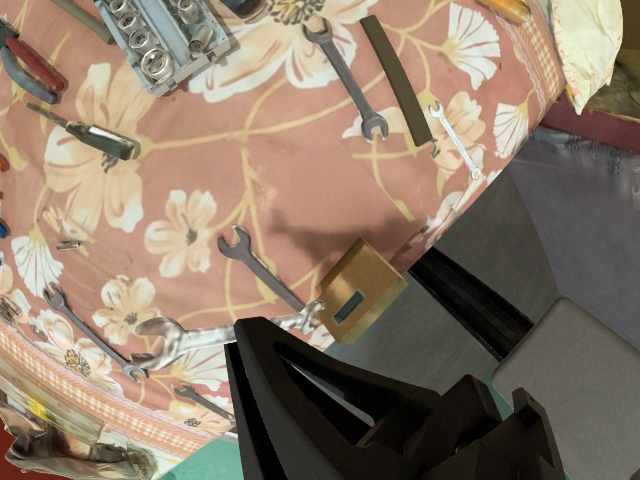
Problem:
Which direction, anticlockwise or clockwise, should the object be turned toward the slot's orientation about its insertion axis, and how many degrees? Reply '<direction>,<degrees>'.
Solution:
clockwise,17
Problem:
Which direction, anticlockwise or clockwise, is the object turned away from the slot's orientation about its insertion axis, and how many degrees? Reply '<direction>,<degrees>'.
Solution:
anticlockwise,17
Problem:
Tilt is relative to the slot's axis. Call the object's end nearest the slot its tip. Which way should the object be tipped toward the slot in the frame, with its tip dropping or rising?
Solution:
dropping
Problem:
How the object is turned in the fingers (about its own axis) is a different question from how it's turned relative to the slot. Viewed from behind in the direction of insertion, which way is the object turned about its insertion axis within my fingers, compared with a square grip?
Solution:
Anticlockwise
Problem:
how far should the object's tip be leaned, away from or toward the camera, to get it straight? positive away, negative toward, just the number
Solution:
-6°
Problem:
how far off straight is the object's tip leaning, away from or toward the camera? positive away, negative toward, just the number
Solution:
+6°
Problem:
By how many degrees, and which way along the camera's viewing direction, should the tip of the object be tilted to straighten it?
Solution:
6° toward the camera
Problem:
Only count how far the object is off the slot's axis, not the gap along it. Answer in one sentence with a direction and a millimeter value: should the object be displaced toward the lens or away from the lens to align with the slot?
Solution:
It should be displaced 4 mm away from the lens.
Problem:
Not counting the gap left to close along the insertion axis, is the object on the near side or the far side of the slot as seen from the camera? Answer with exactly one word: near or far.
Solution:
near
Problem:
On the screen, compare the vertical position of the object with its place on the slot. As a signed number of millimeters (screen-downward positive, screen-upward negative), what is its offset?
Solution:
+8 mm
